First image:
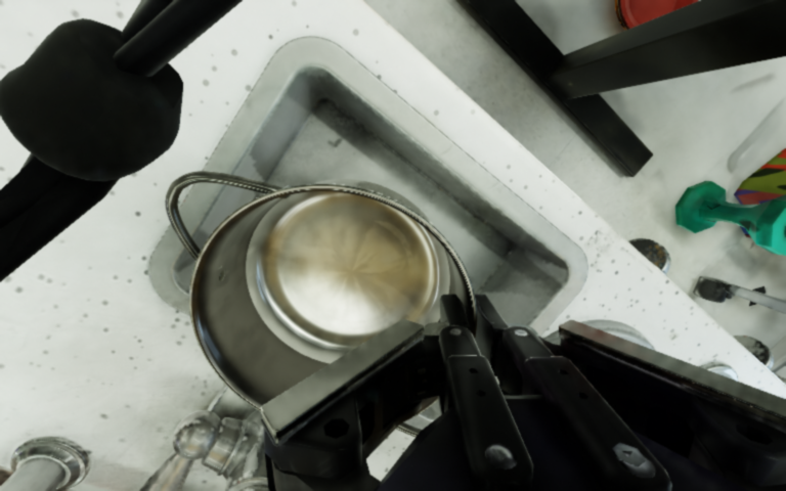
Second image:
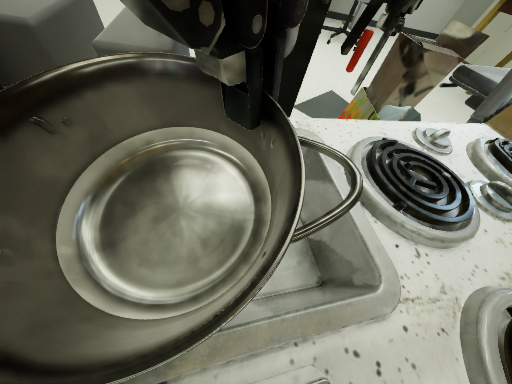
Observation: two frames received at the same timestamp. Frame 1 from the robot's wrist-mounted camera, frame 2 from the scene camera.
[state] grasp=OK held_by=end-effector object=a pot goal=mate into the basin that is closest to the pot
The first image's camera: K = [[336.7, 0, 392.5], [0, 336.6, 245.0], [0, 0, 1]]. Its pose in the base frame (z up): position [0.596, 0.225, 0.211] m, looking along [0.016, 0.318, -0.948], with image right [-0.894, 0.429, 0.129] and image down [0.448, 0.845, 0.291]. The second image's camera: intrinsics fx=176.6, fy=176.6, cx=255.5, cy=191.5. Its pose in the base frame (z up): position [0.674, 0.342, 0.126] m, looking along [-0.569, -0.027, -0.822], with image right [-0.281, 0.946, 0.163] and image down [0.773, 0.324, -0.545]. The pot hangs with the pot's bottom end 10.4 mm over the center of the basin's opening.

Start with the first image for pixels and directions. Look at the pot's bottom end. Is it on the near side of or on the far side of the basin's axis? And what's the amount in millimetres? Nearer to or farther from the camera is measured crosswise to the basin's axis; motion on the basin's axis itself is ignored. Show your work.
The first image: leading end at (351, 271), basin at (387, 275)
The second image: leading end at (181, 209), basin at (216, 204)
Let g be the gap along the axis, d the offset away from the first image's camera, and s the offset to the right in the first image
s ≈ -22.4 mm
In the first image it looks -9.0 mm out along the axis: 0.39 g + 0.91 d + 0.12 s = -9.0
In the second image it looks -2.3 mm out along the axis: 0.49 g - 0.6 d + 0.64 s = -2.3
Solving: g = 10.5 mm, d = -11.5 mm
Final answer: Near side, 11.5 mm

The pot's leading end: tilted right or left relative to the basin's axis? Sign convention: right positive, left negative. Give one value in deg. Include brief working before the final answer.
Leading end at (351, 271)
50 mm back along its center line: (337, 313)
If it were straight, that would be at (352, 309)
The difference has a component of 16.1 px left
At about 2.09 px/mm, that's 16.1 / 2.09 = 7.7 mm
Its tail end leans asin(7.7 / 50) = 9° that way, so its leading end points right
Final answer: 9
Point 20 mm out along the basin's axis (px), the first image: (390, 287)
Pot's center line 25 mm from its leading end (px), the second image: (168, 194)
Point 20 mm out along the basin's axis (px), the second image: (216, 189)
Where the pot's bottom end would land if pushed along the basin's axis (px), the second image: (183, 216)
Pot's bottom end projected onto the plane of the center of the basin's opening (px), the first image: (351, 265)
